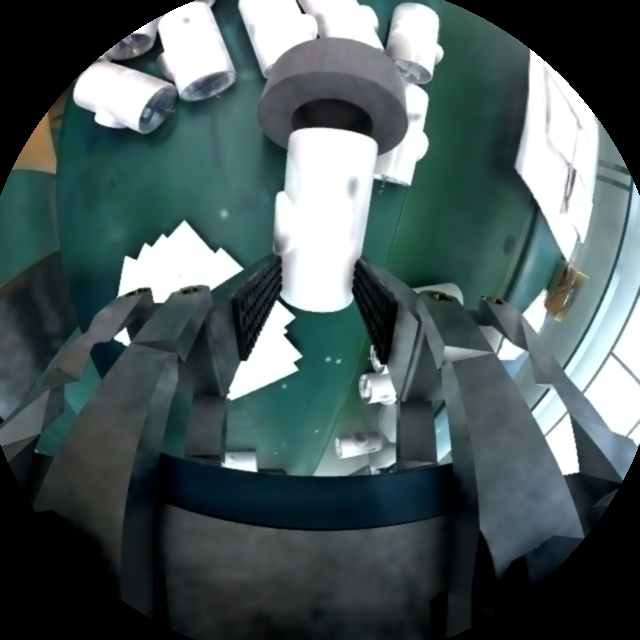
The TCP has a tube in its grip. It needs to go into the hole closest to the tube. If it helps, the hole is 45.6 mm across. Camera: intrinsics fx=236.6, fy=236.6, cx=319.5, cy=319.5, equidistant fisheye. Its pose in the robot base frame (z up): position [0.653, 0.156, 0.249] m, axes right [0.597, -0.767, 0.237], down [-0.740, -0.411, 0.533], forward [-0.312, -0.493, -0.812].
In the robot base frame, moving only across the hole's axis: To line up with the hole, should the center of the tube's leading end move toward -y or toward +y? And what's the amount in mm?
-y, 1.8 mm
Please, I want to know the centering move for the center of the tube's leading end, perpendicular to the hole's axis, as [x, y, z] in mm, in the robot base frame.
[-2.8, -1.8, -7.3]
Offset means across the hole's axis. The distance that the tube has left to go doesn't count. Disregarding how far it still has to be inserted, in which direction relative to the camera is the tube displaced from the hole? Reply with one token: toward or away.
toward
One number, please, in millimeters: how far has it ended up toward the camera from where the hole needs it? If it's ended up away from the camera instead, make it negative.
+7.8 mm
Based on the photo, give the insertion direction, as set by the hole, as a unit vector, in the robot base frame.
[0.82, 0.39, -0.41]
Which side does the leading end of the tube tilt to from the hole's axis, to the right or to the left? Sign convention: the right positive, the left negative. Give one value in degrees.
0
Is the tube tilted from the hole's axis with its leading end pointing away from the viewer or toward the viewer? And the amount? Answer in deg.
Toward, 27°
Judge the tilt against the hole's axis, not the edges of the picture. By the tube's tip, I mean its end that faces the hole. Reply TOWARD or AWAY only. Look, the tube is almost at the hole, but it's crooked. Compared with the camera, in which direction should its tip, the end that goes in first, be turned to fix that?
AWAY
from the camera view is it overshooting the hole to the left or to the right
to the right
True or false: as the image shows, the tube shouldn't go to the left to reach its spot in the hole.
False
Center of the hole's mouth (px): (331, 125)
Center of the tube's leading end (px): (334, 136)
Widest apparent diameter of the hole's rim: 82 px
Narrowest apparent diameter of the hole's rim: 48 px
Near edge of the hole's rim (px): (334, 98)
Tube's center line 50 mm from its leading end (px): (323, 225)
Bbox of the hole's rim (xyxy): [291, 98, 373, 146]
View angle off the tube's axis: 79°
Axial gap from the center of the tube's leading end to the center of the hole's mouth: 14.5 mm
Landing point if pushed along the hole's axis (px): (336, 117)
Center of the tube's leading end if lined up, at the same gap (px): (329, 144)
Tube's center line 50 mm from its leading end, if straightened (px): (325, 223)
